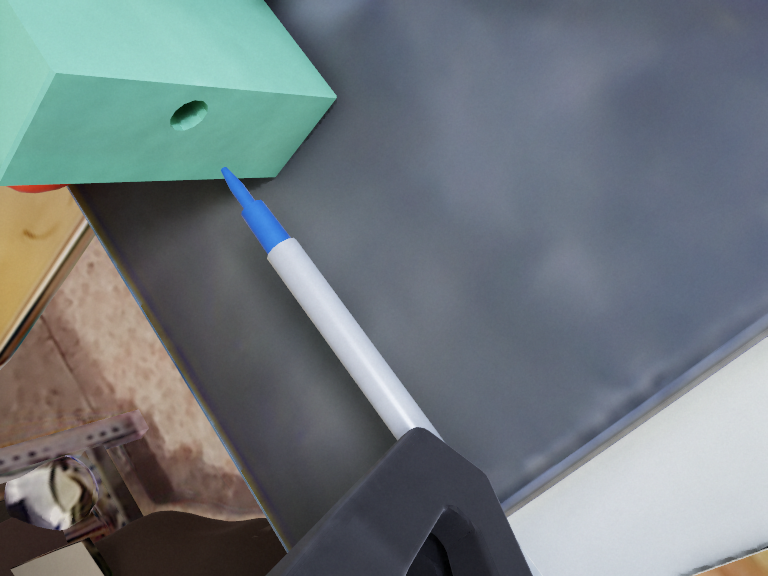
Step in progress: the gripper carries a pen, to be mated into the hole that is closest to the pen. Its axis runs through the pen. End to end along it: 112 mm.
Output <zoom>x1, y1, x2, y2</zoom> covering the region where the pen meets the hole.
<zoom>60, 70, 360, 370</zoom>
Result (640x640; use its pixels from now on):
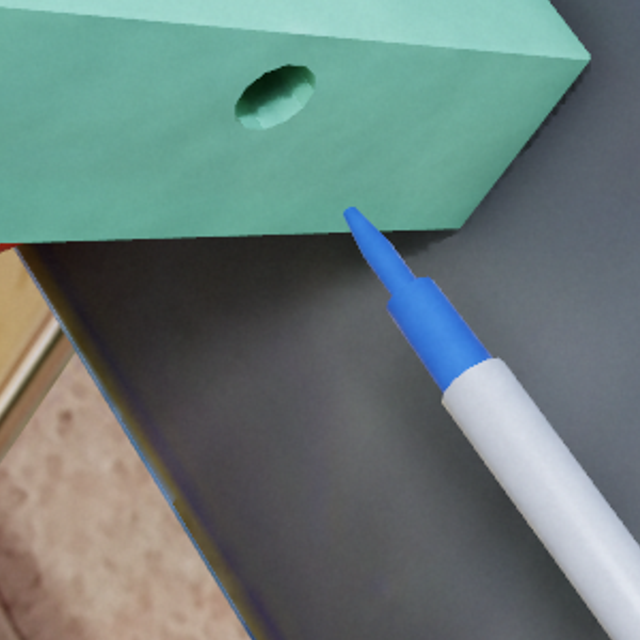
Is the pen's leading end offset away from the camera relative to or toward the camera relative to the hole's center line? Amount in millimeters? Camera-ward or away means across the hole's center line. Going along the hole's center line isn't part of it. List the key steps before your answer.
Leading end at (349,211), hole at (275,97)
Gap along the axis ≈ 10.7 mm
Pushed straight in, it lands at (282,113)
Its miss has a component of 17.4 px away from the camera
Scale that way ≈ 6.96 px/mm
Offset = 17.4 / 6.96 = 2.5 mm
=> Away, 2.5 mm
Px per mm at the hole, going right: 12.5
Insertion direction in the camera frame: [-0.56, -0.78, 0.27]
